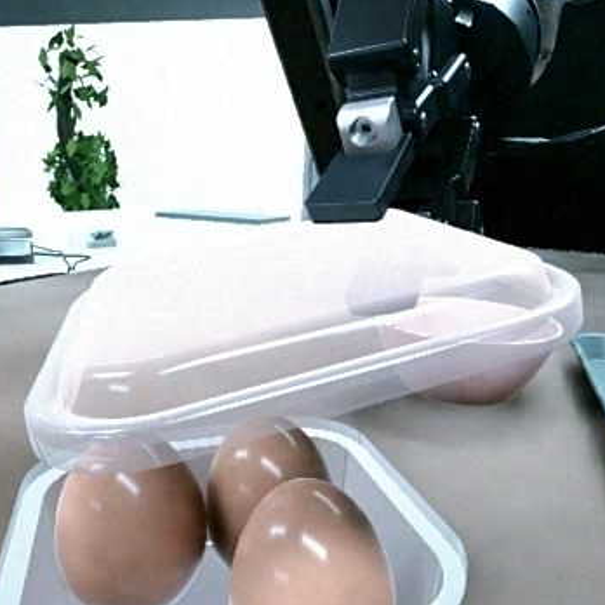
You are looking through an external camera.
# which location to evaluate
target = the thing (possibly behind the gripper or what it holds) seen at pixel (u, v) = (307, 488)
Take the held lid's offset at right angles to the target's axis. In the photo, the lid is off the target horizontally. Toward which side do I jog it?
The right side
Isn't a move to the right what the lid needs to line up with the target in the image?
Yes
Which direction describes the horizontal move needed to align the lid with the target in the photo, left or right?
Right
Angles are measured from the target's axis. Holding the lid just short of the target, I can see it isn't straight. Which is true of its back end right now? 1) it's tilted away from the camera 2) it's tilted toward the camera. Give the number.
2
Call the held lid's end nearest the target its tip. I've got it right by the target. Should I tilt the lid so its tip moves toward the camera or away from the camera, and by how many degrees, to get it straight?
Tip toward the camera, 7°
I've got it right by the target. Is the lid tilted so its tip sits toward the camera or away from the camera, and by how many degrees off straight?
Tip away from the camera, 7°
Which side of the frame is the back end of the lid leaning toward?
Left
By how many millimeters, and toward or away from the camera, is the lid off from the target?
3.0 mm away from the camera.
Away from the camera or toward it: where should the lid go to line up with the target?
Toward it
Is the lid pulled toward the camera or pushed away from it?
pushed
